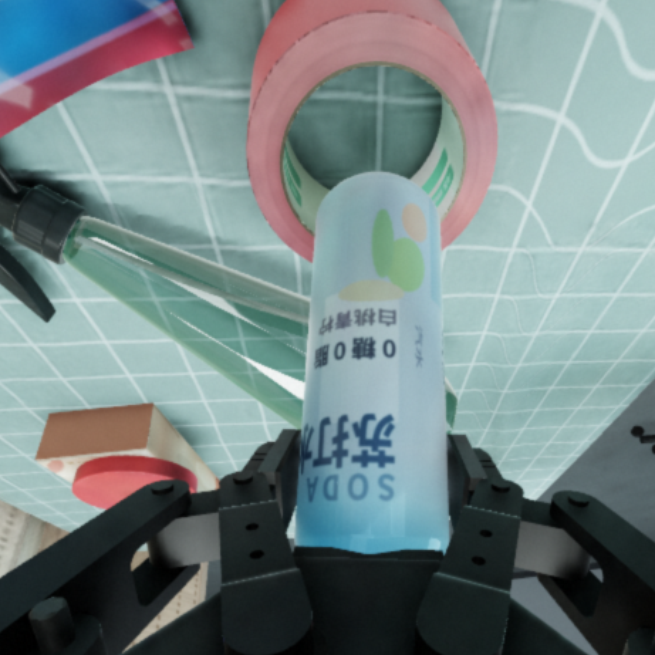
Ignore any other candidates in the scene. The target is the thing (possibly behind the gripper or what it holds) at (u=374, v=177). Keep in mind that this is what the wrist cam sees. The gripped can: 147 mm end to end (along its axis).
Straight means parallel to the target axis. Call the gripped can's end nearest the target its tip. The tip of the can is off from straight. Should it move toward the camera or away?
away
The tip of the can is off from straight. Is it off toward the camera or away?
toward
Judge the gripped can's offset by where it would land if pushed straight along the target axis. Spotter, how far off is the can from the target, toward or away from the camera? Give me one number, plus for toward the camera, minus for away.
-10 mm
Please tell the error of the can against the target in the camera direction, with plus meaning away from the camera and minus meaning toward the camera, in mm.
+10 mm
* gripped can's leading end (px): (378, 213)
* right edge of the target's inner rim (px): (464, 155)
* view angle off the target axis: 30°
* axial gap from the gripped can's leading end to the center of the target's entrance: 9 mm
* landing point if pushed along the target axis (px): (376, 201)
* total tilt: 16°
